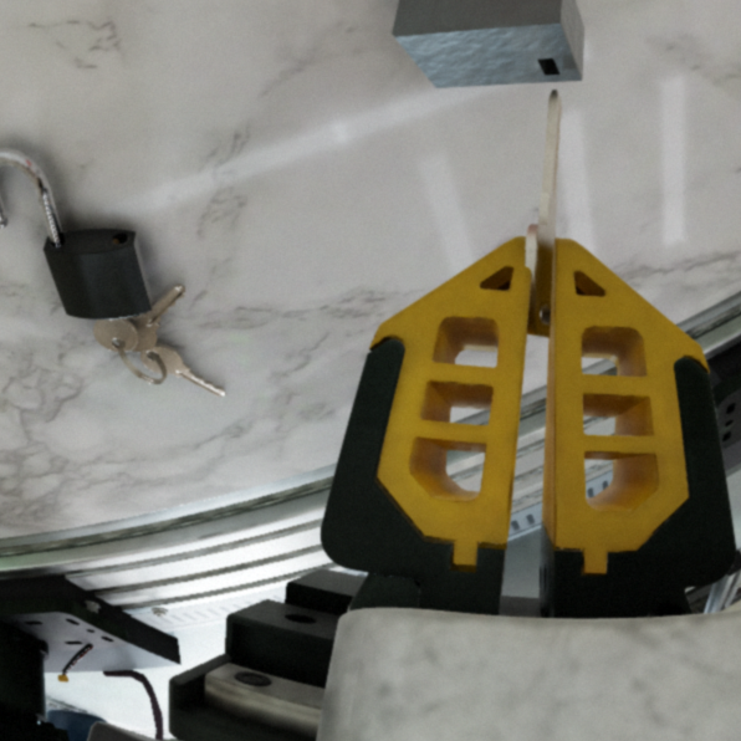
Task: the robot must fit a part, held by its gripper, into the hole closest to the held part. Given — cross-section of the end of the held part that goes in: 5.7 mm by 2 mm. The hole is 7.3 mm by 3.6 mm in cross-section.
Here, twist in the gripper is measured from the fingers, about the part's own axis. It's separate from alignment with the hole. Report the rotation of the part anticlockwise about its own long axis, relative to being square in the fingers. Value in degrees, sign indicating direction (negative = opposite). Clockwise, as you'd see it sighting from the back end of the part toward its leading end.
14
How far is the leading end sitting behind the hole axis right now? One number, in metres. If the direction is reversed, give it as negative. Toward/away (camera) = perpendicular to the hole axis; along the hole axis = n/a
0.002
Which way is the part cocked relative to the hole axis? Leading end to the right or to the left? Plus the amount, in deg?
0°
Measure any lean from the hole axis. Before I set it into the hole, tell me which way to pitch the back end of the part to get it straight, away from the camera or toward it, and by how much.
Toward the camera by 3°
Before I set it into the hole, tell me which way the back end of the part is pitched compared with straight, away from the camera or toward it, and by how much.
Away from the camera by 3°
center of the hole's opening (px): (548, 67)
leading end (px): (556, 92)
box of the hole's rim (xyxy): [537, 58, 560, 75]
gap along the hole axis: 0.005 m
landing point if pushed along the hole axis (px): (557, 72)
